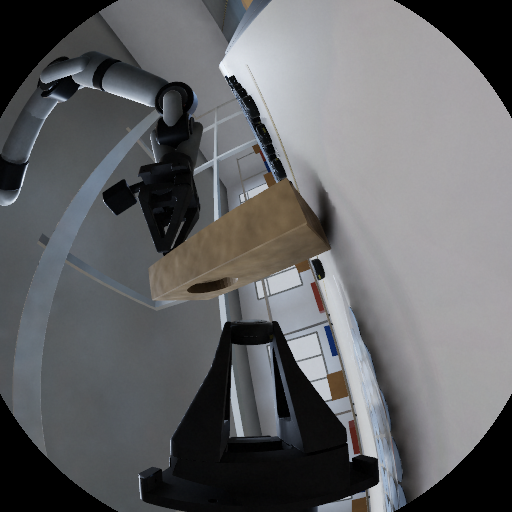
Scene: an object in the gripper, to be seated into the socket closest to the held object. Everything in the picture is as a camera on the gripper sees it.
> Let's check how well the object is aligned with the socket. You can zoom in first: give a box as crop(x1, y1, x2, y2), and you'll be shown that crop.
crop(110, 170, 310, 370)
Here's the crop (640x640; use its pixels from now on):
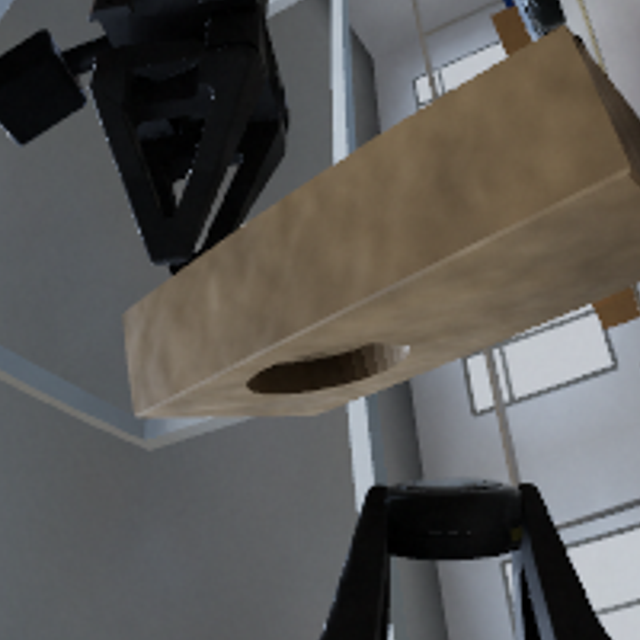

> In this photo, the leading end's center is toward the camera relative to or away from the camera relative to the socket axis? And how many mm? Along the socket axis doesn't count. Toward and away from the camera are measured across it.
Hard to tell from this view: probably between 15 mm toward and 3 mm toward. A closer look or another angle would help.

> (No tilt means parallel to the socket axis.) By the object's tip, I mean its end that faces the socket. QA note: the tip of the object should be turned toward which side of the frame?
Left

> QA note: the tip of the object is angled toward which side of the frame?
Right

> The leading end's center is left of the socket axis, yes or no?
No

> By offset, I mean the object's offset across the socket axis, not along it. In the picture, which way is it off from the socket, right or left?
right

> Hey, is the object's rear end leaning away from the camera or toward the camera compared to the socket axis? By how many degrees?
Away, 8°

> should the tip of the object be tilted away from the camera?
yes

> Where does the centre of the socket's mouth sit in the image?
(329, 370)

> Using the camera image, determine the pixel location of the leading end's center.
(449, 481)

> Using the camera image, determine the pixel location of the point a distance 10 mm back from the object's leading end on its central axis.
(450, 531)

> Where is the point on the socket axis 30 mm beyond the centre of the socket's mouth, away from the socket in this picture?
(363, 511)

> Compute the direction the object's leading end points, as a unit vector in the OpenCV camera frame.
[-0.02, -0.97, 0.22]

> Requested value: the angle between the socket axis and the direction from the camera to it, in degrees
77°

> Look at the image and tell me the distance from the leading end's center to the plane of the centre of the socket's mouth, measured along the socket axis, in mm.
29 mm

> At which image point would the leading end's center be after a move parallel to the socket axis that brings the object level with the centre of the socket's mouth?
(411, 343)

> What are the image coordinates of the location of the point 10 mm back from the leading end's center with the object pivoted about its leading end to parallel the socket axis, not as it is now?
(463, 530)
